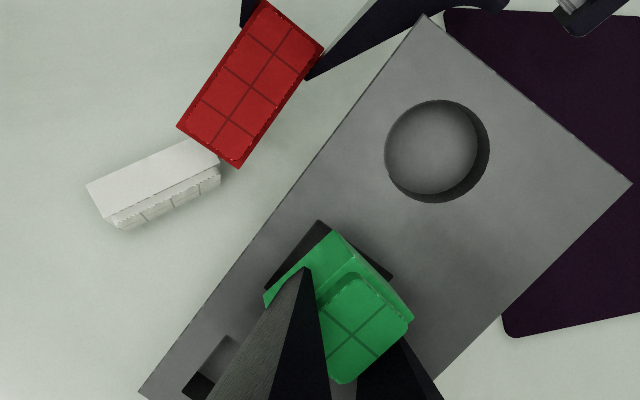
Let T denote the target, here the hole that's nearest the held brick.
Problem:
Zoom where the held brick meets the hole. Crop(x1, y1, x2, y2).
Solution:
crop(210, 150, 460, 400)
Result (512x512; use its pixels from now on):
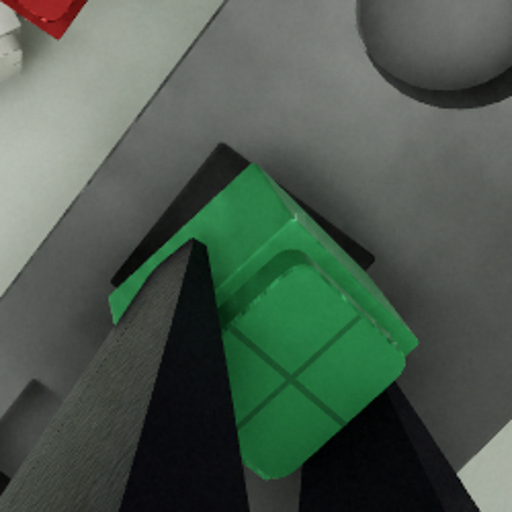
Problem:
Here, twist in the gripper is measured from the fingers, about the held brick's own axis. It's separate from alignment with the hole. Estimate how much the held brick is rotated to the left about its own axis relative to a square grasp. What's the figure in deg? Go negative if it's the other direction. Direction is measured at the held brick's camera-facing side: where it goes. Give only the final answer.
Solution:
-10
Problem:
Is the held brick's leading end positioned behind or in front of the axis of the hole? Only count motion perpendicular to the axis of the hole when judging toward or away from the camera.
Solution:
In front
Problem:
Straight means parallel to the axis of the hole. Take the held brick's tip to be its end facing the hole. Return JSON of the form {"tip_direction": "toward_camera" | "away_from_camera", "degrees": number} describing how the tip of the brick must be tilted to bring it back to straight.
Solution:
{"tip_direction": "away_from_camera", "degrees": 3}
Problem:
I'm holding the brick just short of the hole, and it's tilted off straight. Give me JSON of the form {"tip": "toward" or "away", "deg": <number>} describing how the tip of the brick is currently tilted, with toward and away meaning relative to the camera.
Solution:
{"tip": "toward", "deg": 3}
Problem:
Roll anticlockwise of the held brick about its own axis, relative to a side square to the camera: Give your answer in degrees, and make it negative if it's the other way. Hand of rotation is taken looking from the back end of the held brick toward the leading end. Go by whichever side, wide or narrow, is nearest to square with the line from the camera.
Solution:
18
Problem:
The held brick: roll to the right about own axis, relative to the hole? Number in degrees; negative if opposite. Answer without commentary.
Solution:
11
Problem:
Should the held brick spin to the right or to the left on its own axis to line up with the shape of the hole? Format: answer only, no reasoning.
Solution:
Left
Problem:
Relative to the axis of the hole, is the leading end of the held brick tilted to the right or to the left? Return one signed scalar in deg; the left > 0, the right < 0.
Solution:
21
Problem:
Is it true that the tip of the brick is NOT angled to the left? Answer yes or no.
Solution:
no
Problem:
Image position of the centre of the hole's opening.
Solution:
[240, 270]
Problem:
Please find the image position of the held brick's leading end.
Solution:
[243, 286]
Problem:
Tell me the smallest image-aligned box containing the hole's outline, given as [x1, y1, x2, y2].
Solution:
[108, 140, 377, 391]
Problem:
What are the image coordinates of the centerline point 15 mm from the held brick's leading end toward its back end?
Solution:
[271, 340]
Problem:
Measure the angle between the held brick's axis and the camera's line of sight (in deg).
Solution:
35
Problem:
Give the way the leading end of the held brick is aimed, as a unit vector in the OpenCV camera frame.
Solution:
[-0.25, -0.33, 0.91]
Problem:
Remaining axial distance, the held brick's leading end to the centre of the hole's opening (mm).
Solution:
10 mm
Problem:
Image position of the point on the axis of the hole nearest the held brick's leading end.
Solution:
[235, 297]
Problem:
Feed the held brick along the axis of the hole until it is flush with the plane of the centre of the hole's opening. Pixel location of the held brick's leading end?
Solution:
[248, 260]
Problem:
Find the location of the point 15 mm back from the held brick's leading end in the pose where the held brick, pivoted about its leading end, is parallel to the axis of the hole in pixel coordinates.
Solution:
[235, 332]
